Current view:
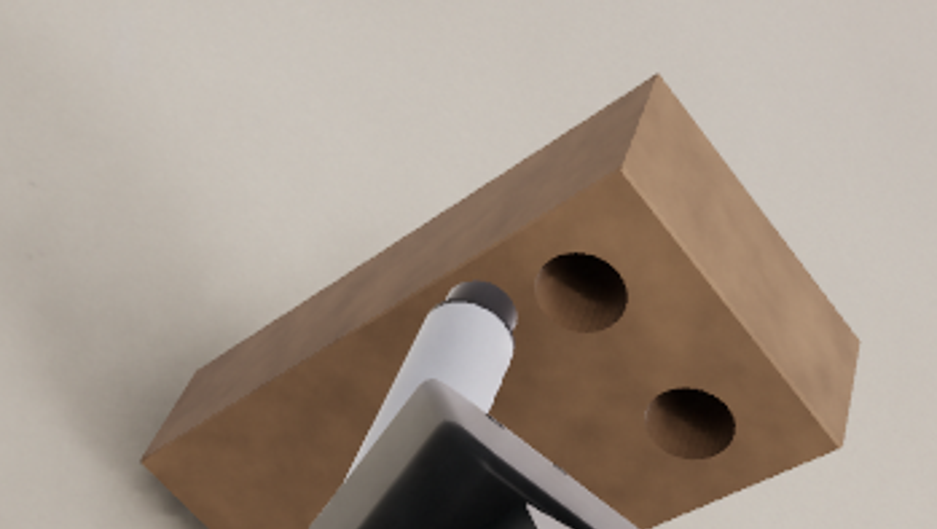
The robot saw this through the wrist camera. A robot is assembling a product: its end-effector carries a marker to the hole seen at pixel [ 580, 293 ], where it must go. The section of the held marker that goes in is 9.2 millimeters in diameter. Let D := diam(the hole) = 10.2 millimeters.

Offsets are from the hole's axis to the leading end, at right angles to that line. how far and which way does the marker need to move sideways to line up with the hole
8.8 mm right

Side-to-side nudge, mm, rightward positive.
8.8 mm
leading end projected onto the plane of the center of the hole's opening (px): (518, 227)
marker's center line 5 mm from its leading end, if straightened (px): (469, 337)

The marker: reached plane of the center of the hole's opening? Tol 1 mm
no
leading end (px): (482, 308)
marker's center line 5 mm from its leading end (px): (469, 337)
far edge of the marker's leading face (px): (472, 335)

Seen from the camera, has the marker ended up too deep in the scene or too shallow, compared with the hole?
Too shallow

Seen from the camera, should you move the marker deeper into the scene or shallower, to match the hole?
Deeper
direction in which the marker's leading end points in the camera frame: [0.31, -0.68, 0.67]
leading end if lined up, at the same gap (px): (549, 377)
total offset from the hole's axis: 10.1 mm
